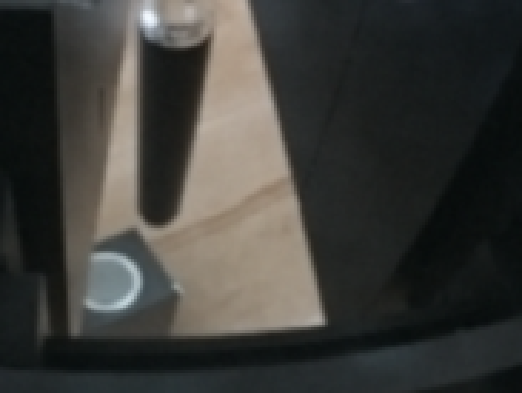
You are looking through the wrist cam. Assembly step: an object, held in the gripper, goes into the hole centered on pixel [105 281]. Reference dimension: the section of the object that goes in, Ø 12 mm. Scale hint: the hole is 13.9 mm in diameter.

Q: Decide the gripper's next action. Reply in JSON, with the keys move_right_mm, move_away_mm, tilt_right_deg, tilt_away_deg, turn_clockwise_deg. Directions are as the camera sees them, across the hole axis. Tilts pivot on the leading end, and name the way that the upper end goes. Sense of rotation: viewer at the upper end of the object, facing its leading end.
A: {"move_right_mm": -11.1, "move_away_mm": -13.7, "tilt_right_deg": 1, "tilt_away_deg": 1, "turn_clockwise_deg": 0}
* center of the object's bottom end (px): [157, 217]
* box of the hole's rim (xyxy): [77, 258, 134, 305]
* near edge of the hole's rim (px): [103, 305]
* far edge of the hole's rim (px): [108, 258]
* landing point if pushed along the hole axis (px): [154, 239]
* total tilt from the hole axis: 1.0 deg
